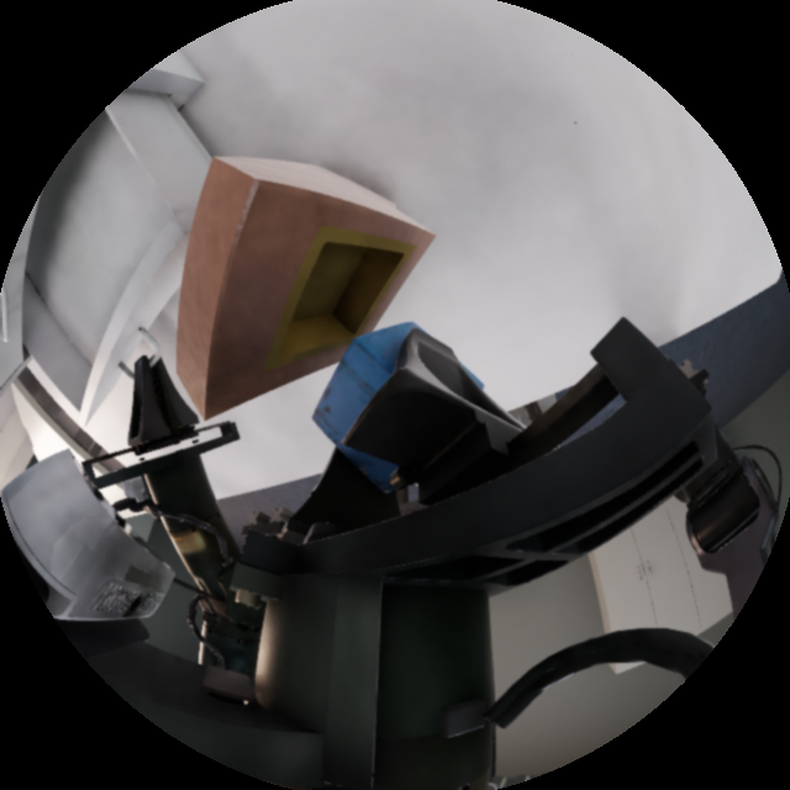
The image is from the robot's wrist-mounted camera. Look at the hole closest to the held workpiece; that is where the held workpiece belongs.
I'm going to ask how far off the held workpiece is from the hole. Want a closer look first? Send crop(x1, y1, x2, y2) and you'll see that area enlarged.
crop(180, 160, 530, 510)
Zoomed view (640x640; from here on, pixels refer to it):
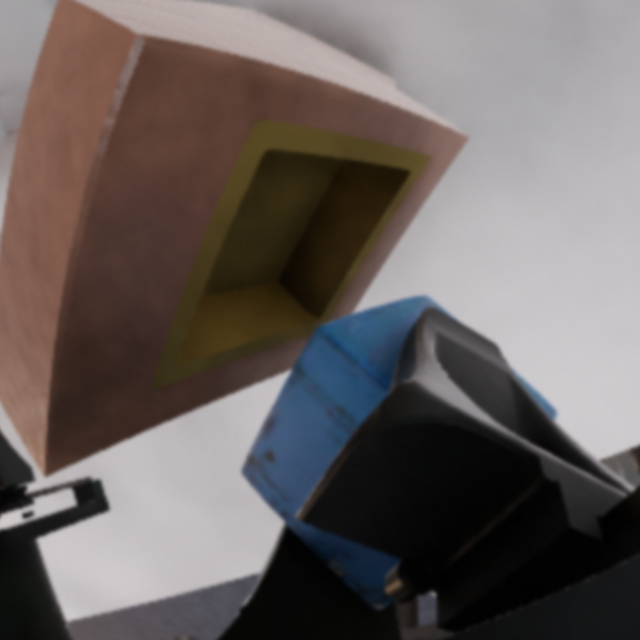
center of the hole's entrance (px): x=299, y=257
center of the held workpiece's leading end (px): x=334, y=377
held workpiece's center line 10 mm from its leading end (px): x=361, y=402
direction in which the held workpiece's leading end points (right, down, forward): [-0.72, -0.68, 0.14]
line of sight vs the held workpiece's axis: 73°

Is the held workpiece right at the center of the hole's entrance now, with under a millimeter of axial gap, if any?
no
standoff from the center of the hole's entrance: 20.1 mm
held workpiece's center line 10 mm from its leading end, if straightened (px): x=360, y=403
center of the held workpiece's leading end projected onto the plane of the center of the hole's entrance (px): x=283, y=328

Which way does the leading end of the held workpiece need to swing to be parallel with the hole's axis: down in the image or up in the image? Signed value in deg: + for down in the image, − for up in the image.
-1

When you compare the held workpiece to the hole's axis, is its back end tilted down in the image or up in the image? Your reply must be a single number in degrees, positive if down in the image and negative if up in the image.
-1

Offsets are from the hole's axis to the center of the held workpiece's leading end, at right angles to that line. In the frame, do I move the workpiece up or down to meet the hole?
up

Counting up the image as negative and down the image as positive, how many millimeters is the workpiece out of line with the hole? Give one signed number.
+15.5 mm

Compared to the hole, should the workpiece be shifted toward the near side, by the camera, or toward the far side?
Toward the near side, 21.8 mm.

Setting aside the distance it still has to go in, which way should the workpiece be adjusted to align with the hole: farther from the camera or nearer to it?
Nearer
